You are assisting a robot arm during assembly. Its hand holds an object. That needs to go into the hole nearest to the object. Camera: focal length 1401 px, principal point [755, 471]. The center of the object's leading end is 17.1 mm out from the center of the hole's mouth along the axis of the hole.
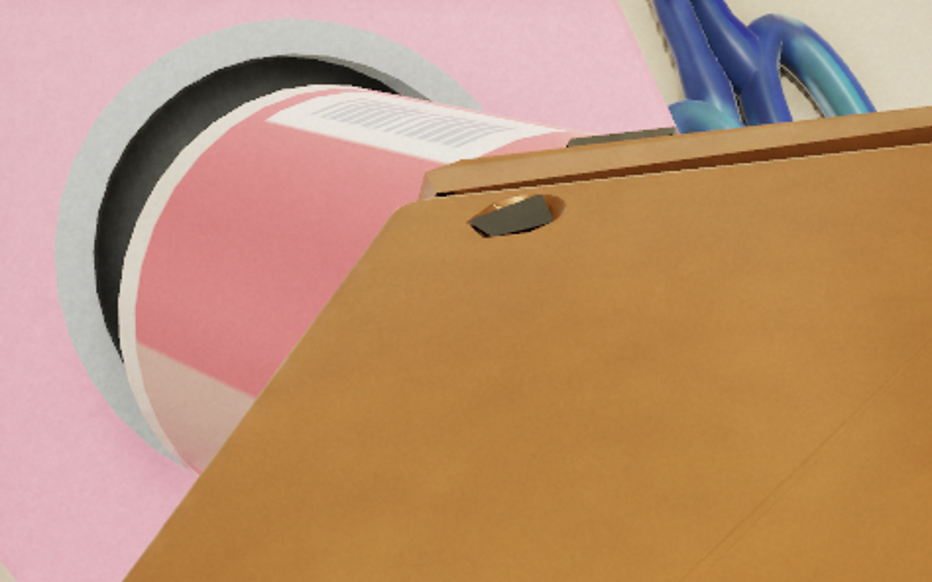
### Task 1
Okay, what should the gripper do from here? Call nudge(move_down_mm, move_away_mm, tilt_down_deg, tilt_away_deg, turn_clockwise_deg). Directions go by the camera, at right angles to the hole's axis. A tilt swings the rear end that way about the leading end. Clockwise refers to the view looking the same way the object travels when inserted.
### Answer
nudge(-5.8, 0.1, 1, -18, 0)

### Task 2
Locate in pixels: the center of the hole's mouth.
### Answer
[318, 267]

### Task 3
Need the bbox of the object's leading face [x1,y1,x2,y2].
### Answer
[118, 86, 500, 507]

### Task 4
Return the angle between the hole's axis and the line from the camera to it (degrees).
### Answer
15 degrees

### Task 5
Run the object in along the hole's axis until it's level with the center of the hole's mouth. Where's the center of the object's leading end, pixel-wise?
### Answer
[308, 294]

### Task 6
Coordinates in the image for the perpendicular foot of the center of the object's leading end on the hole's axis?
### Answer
[342, 275]
